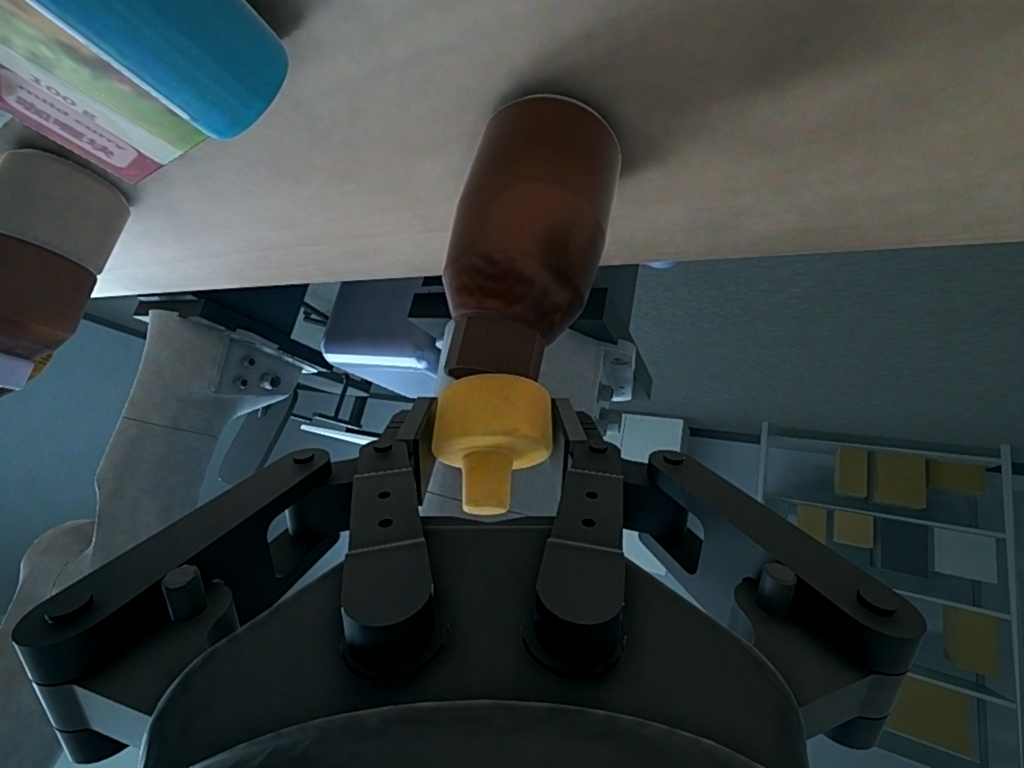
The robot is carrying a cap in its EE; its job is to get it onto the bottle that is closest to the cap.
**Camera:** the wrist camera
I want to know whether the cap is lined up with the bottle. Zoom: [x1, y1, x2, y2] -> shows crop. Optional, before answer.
[410, 310, 670, 570]
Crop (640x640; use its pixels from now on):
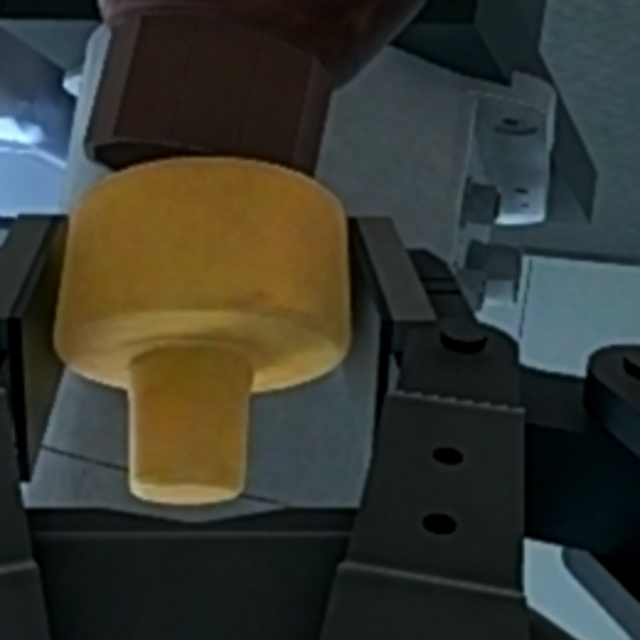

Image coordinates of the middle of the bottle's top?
(195, 177)

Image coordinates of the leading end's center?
(208, 217)

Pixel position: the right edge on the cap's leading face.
(341, 224)

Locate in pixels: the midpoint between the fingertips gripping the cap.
(204, 289)

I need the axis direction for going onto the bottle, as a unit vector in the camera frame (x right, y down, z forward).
[0.21, -0.95, 0.23]

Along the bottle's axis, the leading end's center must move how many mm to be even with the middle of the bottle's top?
6.1 mm

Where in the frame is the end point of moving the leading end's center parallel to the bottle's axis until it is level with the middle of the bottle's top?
(217, 177)

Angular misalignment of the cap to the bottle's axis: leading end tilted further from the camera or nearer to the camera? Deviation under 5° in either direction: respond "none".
further

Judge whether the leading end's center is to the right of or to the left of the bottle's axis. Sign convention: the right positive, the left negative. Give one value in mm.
3.3

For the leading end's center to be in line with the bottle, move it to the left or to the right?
left

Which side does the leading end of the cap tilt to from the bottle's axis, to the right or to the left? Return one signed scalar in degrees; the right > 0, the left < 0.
-11

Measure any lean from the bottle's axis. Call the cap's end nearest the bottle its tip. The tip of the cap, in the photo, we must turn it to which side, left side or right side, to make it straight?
right
